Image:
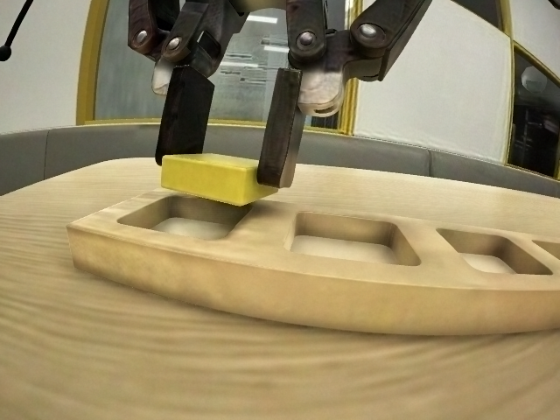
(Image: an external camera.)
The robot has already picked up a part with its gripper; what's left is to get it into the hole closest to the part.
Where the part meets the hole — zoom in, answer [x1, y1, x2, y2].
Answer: [50, 60, 370, 380]
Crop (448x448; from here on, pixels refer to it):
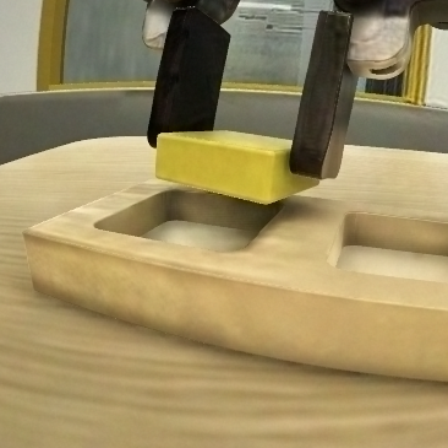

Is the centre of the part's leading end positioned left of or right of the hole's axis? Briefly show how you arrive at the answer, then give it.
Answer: Lower end at [240, 182], hole at [194, 213]
Gap along the axis ≈ 5.5 mm
Pushed straight in, it lands at [239, 203]
Its miss has a component of 45.0 px right
Scale that way ≈ 4.12 px/mm
Offset = 45.0 / 4.12 = 10.9 mm
Final answer: right

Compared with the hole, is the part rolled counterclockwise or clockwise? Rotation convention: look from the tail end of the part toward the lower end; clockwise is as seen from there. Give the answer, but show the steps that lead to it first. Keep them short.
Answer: Across its lower end, its midline runs from [191, 171] to [297, 194]
Matched to the hole, that would run from [184, 173] to [302, 192]
So it's rolled about 11° clockwise
Final answer: clockwise

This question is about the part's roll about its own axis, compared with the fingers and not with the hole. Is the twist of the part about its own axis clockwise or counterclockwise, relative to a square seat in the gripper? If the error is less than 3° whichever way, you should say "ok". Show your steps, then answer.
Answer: Across its lower end, its midline runs from [191, 171] to [297, 194]
Square in the fingers, that would run from [187, 172] to [300, 193]
So it's rolled about 6° clockwise
Final answer: clockwise

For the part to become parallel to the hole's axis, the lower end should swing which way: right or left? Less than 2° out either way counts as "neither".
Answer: right

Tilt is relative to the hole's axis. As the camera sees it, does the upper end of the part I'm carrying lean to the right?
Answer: Yes

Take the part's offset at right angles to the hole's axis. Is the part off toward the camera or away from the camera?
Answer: away from the camera

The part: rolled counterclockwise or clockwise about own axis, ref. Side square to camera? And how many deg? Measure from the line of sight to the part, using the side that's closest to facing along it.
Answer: 31° clockwise

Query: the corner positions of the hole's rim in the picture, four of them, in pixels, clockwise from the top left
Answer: [85, 226], [169, 188], [288, 202], [237, 254]

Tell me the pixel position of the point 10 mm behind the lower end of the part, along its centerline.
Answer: [244, 142]

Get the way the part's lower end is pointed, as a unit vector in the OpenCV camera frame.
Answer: [-0.14, 0.96, 0.25]

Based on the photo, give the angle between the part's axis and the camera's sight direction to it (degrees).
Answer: 78

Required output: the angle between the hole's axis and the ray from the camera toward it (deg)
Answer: 73

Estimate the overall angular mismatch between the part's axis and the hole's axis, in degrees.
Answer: 4
